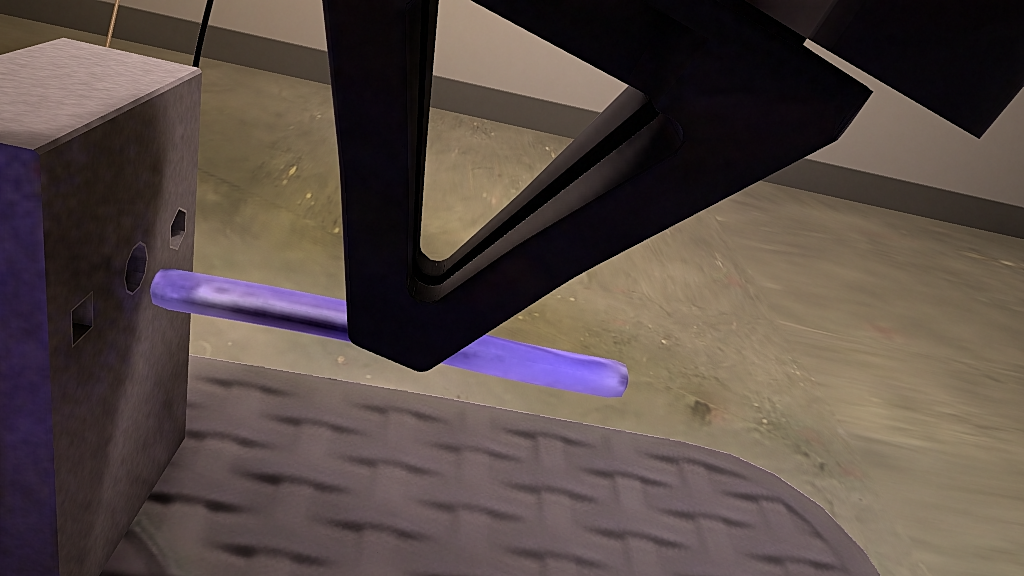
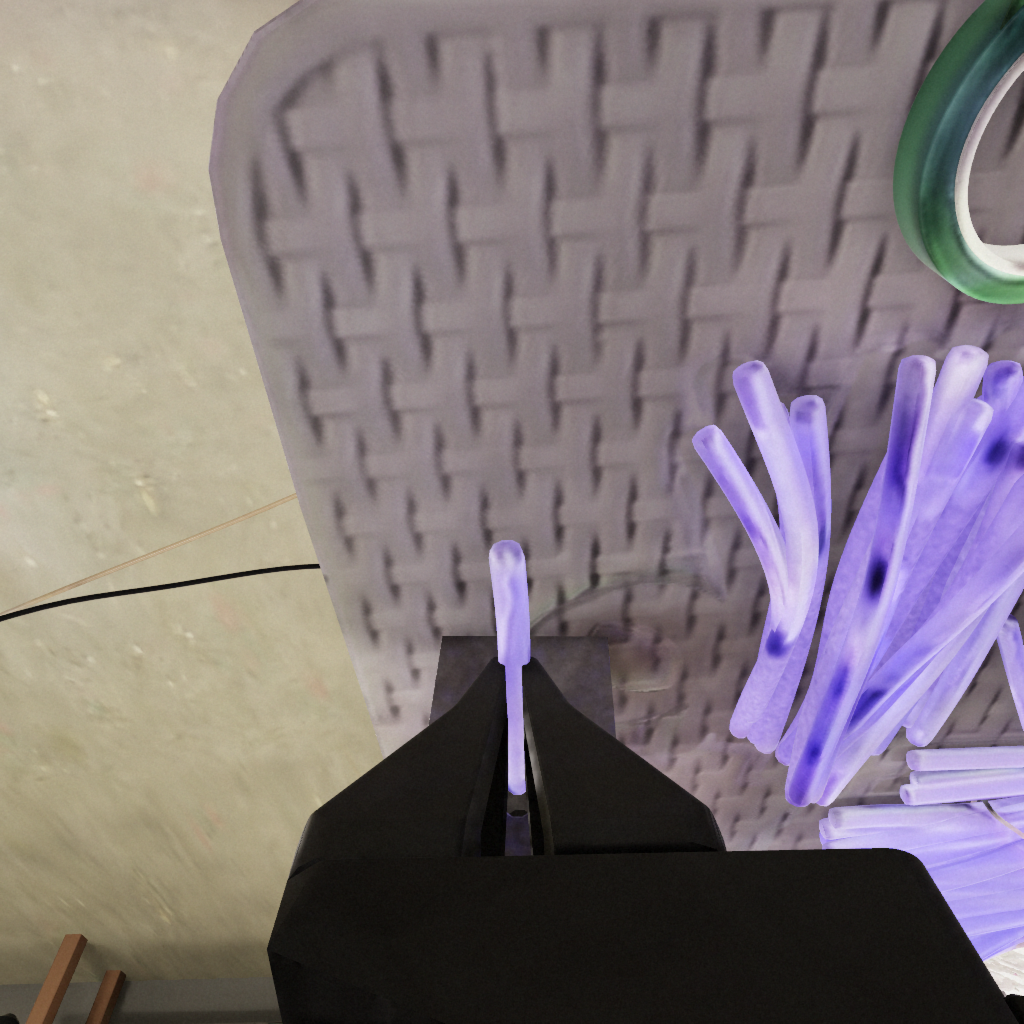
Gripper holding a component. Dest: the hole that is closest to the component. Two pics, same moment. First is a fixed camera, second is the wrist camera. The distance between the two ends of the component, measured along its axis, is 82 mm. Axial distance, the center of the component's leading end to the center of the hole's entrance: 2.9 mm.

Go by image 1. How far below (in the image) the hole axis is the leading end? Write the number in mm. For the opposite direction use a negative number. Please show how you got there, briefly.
Leading end at [153, 286], hole at [136, 268]
Gap along the axis ≈ 2.9 mm
Pushed straight in, it lands at [136, 282]
Its miss has a component of 14.1 px down in the image
Scale that way ≈ 6.05 px/mm
Offset = 14.1 / 6.05 = 2.3 mm
=> 2.3
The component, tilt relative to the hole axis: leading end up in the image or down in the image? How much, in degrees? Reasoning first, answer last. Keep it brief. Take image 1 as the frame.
Leading end at [153, 286]
50 mm back along its center line: [448, 345]
If it were straight, that would be at [448, 343]
The difference has a component of 2.2 px down in the image
At about 5.8 px/mm, that's 2.2 / 5.8 = 0.4 mm
Its rear end leans asin(0.4 / 50) = 0° that way
=> 0°
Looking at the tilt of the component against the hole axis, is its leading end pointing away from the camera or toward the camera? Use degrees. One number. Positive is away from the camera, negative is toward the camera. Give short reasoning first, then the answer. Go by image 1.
If it were straight, the component would be seen about 71° from end-on
It's seen about 71° from end-on
Its rear end leans 71 - 71 = 0°
=> 0
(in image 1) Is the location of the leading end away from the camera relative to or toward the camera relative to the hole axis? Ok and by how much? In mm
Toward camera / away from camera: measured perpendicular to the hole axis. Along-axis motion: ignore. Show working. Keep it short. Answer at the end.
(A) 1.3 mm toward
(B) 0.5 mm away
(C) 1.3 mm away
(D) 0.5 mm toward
Image 1: leading end at [153, 286], hole at [136, 268]
Image 2: leading end at [517, 785], hole at [517, 801]
Let g be the gap along the axis, d the offset away from image 1's camera, and s the offset downward in image 1
s ≈ 2.3 mm
In image 1 it looks 3.2 mm out along the axis: 0.94 g + 0.35 d = 3.2
In image 2 it looks 0.3 mm across the axis (right is positive): -0.81 d + 0.59 s = 0.3
Solving: g = 2.9 mm, d = 1.3 mm
=> C
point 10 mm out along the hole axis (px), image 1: [197, 280]
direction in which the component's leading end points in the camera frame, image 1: [-0.97, -0.21, -0.09]
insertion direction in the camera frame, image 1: [-0.98, -0.20, -0.10]
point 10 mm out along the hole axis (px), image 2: [516, 780]
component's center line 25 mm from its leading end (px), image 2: [514, 728]
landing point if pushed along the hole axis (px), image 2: [518, 791]
